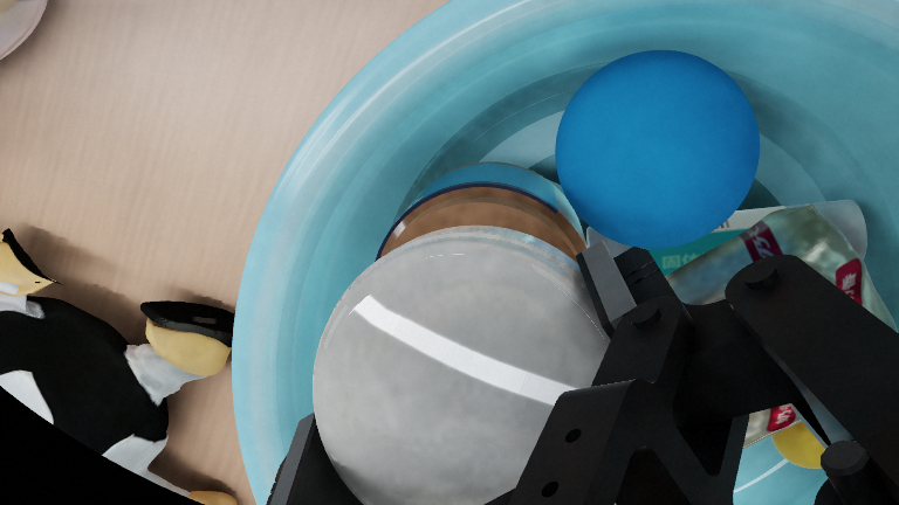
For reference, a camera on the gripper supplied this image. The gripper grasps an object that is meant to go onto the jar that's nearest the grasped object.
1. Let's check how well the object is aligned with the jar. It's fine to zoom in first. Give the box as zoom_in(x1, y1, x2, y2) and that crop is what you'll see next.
zoom_in(260, 55, 710, 505)
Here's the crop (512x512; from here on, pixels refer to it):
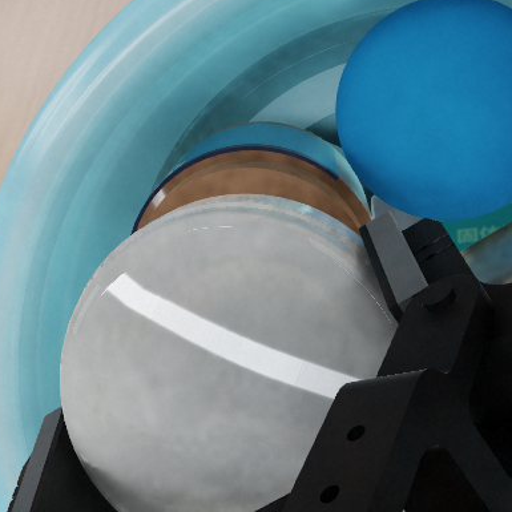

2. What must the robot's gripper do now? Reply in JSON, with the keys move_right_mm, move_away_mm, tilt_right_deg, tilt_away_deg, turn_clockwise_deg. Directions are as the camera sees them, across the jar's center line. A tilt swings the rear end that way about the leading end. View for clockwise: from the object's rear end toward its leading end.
{"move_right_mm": -2.5, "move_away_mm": -2.5, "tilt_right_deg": 5, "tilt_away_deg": 6, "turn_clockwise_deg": 0}
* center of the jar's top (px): (249, 289)
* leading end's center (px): (248, 359)
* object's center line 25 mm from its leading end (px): (230, 399)
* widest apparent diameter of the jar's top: 249 px
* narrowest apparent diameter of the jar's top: 234 px
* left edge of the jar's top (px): (127, 267)
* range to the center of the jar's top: 21.6 cm
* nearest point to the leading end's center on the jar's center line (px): (238, 346)
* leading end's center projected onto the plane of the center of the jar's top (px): (257, 301)
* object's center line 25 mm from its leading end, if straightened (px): (239, 414)
